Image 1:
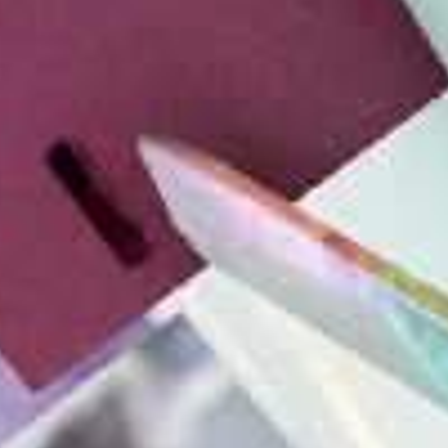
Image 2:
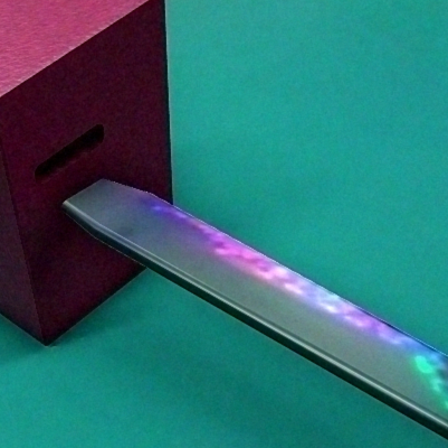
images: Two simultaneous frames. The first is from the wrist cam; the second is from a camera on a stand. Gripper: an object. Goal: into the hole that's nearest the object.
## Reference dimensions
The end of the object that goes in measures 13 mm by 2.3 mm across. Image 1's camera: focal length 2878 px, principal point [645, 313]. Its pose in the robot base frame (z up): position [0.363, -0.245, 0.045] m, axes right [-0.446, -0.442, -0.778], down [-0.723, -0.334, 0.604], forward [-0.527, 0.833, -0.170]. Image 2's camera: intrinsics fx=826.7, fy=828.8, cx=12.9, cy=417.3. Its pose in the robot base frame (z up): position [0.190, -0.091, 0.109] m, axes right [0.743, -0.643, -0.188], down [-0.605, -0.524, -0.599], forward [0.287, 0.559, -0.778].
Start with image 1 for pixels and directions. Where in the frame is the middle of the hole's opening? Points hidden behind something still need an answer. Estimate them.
[101, 203]
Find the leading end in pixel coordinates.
[165, 181]
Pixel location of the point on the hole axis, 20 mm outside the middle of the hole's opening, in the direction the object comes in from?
[169, 275]
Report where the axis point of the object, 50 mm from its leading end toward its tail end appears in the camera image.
[393, 319]
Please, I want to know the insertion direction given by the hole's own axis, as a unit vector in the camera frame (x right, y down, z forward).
[-0.44, -0.33, 0.83]
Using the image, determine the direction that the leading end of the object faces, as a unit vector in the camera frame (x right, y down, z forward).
[-0.48, -0.24, 0.84]
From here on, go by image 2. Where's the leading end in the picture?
[83, 194]
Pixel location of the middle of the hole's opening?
[70, 154]
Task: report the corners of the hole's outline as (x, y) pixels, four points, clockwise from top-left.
[33, 169], [102, 120], [104, 141], [37, 189]
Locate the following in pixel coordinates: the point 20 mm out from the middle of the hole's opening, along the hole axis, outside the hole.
[169, 205]
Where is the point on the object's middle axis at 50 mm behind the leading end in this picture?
[376, 357]
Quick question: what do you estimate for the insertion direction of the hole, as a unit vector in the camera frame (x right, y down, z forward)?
[-0.64, -0.52, 0.56]
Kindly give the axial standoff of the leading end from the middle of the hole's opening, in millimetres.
3 mm
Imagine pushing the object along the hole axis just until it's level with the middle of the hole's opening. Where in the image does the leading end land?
[71, 187]
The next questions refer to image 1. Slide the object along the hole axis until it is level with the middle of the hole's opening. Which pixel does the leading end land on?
[156, 172]
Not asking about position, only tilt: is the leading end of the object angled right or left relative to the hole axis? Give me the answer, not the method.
left
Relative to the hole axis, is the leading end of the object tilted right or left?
left
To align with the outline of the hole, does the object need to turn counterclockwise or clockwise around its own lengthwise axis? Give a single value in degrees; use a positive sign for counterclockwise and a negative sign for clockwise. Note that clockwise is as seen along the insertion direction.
10
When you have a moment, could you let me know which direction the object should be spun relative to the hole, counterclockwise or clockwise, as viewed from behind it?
Counterclockwise
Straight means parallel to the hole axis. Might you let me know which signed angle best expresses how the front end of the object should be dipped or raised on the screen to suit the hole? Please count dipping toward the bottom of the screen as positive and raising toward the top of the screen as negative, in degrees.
-5°
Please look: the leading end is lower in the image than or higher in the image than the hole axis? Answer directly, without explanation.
higher
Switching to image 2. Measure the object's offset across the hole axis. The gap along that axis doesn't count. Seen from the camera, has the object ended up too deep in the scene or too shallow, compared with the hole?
Too deep
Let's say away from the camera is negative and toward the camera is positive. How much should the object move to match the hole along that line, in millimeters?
+4 mm
